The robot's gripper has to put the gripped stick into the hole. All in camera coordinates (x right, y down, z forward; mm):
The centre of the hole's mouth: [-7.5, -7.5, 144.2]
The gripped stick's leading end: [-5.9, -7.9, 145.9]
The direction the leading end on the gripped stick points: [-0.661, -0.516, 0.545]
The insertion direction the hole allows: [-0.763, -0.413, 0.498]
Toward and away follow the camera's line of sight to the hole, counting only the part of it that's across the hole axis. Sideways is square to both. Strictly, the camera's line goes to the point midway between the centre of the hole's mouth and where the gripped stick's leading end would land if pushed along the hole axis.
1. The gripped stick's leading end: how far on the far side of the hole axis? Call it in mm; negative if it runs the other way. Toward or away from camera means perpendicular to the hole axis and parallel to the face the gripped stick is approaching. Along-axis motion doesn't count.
2.1

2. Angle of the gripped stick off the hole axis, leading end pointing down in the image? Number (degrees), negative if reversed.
-8

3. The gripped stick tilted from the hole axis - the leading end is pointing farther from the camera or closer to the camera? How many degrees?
Farther, 4°

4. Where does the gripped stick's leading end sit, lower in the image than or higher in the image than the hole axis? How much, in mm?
Higher, 1.1 mm
